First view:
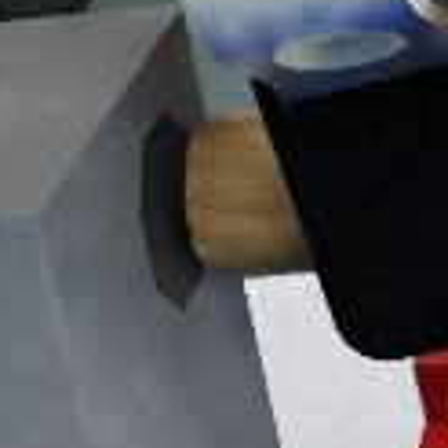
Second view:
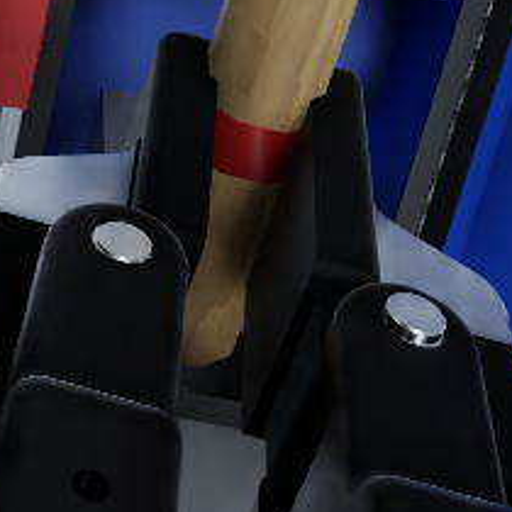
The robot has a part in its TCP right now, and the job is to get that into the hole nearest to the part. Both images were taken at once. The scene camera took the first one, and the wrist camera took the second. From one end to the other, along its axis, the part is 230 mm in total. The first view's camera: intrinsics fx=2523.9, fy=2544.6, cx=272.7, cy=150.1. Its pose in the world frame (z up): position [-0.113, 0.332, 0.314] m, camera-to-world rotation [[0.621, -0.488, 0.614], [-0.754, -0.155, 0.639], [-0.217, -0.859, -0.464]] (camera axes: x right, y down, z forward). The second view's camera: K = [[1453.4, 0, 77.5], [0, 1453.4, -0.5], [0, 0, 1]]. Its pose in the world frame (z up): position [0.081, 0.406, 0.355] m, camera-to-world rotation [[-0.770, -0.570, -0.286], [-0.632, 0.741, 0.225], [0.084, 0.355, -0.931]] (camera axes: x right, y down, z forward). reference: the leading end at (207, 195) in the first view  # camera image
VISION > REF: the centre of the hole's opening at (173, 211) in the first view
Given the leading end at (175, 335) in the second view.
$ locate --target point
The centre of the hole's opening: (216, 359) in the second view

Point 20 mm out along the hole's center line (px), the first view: (423, 190)
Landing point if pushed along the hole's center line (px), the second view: (172, 345)
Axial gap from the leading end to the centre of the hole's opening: 1.2 mm
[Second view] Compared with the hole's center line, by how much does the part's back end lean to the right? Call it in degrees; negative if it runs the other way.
3
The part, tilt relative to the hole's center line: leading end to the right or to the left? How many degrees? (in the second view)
Left, 3°
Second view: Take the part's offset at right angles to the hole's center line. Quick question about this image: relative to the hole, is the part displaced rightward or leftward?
It's displaced leftward.
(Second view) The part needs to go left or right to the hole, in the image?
Right
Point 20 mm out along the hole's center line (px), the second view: (262, 201)
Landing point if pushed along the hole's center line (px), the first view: (193, 196)
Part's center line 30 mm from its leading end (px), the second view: (257, 95)
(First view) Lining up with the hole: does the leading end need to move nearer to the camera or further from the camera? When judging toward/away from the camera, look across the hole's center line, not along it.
Nearer
